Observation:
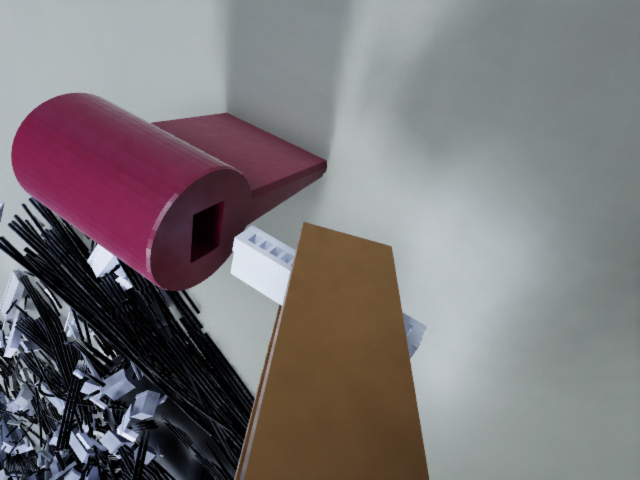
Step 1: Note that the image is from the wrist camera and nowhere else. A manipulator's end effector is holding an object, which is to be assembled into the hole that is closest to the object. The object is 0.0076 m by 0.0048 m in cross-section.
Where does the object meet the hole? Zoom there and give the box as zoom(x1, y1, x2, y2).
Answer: zoom(180, 170, 330, 320)
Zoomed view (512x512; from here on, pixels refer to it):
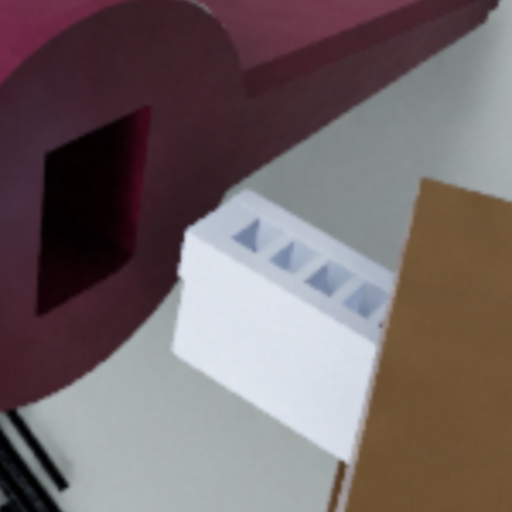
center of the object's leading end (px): x=204, y=268
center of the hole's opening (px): x=93, y=211
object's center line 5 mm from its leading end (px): x=288, y=319
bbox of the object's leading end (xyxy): [162, 185, 247, 349]
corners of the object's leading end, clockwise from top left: x=182, y=228, x=247, y=185, x=224, y=303, x=162, y=349
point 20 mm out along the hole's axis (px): x=459, y=437
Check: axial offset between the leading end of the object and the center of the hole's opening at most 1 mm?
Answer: no
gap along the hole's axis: 3.7 mm
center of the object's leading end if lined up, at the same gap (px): x=156, y=250
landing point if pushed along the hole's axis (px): x=145, y=231
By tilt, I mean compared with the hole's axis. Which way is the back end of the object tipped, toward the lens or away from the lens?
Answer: Away from the lens
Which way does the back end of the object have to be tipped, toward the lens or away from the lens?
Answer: Toward the lens
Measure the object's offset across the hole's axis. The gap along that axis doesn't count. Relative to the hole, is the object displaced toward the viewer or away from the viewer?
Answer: Away from the viewer
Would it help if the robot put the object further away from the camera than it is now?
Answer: No
